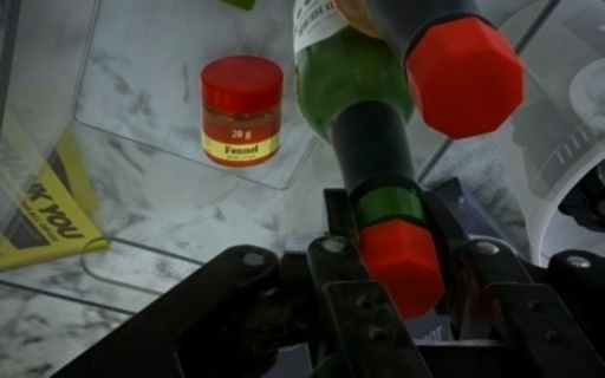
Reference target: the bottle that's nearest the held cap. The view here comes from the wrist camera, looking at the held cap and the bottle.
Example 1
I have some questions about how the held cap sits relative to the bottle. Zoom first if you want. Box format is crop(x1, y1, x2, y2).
crop(320, 180, 480, 340)
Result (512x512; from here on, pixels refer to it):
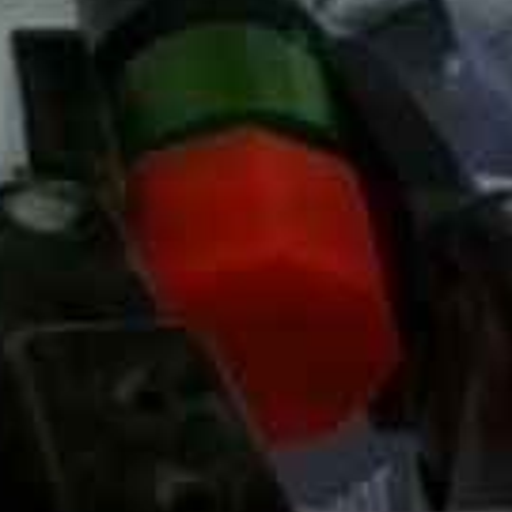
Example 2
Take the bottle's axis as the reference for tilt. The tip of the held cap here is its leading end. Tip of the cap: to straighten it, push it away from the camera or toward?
Toward
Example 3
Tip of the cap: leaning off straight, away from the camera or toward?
Away
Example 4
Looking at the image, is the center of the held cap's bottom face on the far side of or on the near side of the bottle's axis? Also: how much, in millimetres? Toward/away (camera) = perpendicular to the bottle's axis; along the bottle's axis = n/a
far side, 0.5 mm
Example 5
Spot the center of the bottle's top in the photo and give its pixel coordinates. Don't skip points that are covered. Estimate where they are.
[235, 195]
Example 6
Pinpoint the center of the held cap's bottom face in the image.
[227, 236]
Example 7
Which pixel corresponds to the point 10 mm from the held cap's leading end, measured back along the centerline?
[246, 321]
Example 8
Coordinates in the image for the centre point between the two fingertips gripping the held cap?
[179, 126]
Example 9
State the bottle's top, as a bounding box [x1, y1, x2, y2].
[120, 110, 351, 273]
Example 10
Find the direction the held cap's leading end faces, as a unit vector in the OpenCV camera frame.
[-0.02, -0.59, 0.81]
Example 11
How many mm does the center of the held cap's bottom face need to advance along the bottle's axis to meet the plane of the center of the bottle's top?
4.1 mm
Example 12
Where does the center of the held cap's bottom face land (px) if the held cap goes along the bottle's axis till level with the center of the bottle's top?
[219, 203]
